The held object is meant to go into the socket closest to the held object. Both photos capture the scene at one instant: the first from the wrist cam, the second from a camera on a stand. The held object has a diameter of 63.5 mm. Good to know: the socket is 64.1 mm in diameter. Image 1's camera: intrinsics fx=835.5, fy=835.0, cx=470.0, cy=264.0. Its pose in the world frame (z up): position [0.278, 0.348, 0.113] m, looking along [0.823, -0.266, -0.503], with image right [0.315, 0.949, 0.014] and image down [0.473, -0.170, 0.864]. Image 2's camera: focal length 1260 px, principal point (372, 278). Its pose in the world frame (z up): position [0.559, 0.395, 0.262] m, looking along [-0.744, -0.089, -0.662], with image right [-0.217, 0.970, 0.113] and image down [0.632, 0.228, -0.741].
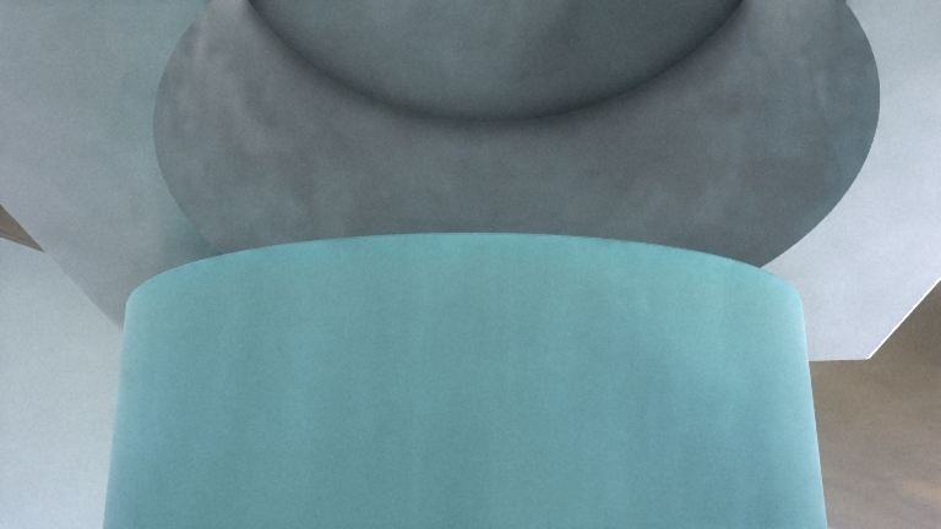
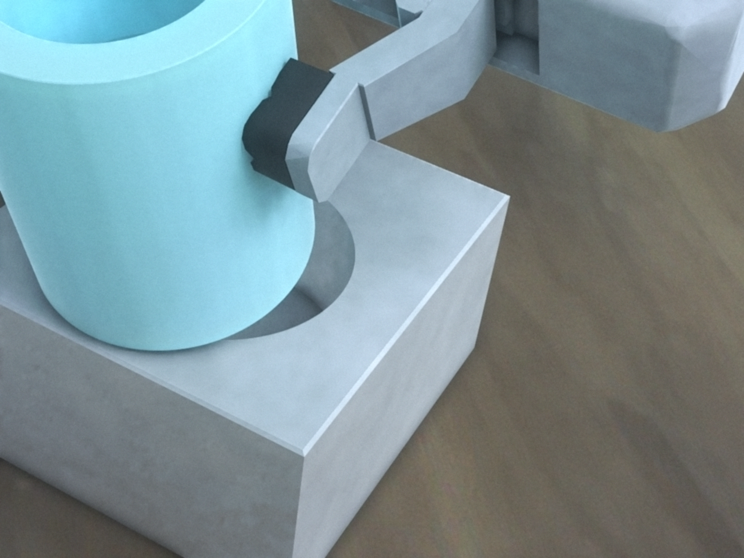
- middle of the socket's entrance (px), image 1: (511, 190)
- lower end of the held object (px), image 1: (465, 325)
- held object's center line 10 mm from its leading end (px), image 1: (465, 426)
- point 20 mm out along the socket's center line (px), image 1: (521, 389)
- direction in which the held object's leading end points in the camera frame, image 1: [-0.01, -0.96, 0.26]
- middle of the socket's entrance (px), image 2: (219, 243)
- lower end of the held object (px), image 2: (174, 232)
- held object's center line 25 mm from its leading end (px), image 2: (156, 159)
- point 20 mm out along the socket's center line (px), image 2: (222, 176)
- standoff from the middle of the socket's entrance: 8.6 mm
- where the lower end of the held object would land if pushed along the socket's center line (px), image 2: (174, 261)
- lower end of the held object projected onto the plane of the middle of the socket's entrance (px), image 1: (464, 253)

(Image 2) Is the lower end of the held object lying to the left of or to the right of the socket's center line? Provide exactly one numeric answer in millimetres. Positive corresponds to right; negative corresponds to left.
-10.4

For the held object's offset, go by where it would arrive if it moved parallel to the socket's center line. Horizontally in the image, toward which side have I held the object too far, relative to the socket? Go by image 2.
The left.

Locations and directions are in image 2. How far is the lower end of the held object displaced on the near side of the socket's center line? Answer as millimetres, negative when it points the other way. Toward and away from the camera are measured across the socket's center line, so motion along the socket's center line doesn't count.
6.6

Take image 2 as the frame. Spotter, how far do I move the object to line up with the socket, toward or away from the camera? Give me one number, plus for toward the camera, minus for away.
-6.6 mm

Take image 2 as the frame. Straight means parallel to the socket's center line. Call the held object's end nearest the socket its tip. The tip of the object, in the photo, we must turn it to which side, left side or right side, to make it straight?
left

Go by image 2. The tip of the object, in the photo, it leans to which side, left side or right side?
right

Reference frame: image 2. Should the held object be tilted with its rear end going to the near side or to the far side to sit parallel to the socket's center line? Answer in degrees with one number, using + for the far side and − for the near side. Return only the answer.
12

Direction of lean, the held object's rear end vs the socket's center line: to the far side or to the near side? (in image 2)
near side

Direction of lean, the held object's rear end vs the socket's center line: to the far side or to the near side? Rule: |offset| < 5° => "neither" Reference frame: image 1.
far side

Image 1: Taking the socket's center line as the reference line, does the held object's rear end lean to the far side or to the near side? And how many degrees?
15° to the far side

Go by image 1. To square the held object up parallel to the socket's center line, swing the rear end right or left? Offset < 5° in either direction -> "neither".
neither
